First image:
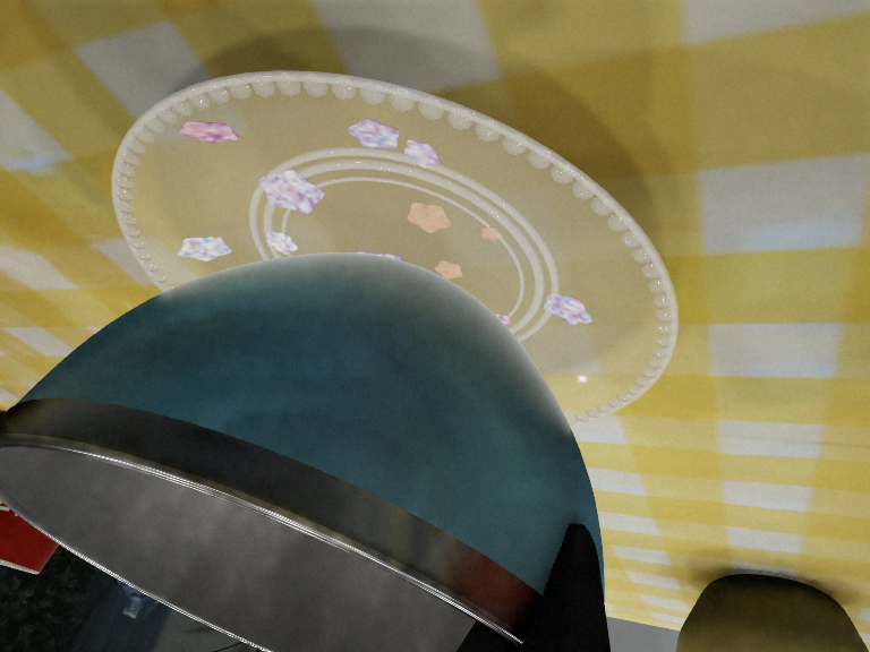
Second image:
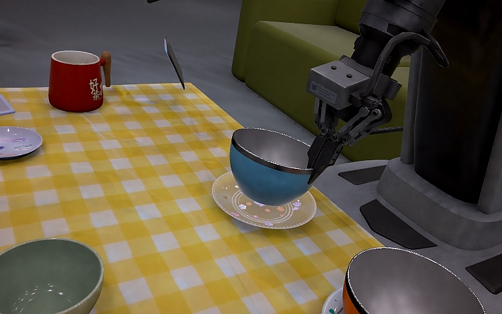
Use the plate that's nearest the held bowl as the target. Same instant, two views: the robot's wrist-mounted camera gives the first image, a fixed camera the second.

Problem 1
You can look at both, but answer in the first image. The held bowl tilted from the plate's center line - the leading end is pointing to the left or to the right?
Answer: Right
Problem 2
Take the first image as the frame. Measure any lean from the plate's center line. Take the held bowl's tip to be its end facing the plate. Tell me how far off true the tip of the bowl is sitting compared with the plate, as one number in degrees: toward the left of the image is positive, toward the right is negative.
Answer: -6°
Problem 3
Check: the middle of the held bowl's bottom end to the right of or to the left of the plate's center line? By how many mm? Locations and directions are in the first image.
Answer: Right, 6.3 mm
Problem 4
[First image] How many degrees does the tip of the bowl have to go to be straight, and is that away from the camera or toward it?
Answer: 6°, toward the camera
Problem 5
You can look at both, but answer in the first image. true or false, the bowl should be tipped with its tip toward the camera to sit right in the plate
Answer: true
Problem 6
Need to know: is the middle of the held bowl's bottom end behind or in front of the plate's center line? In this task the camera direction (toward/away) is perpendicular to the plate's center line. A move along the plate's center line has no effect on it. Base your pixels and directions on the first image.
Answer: Behind
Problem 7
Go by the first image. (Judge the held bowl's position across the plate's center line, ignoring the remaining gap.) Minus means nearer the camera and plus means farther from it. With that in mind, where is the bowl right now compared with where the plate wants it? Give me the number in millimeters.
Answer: +1.9 mm
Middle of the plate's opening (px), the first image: (385, 314)
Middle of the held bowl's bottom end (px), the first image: (399, 348)
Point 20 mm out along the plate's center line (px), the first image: (362, 380)
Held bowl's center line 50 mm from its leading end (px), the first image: (317, 527)
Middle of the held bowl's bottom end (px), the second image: (263, 193)
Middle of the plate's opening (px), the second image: (264, 195)
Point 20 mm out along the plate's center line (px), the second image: (267, 183)
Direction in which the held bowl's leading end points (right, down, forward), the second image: [-0.27, 0.89, 0.36]
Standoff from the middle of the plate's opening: 7.4 mm
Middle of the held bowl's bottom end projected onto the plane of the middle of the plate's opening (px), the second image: (262, 197)
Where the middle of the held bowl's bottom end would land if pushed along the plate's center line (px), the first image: (407, 325)
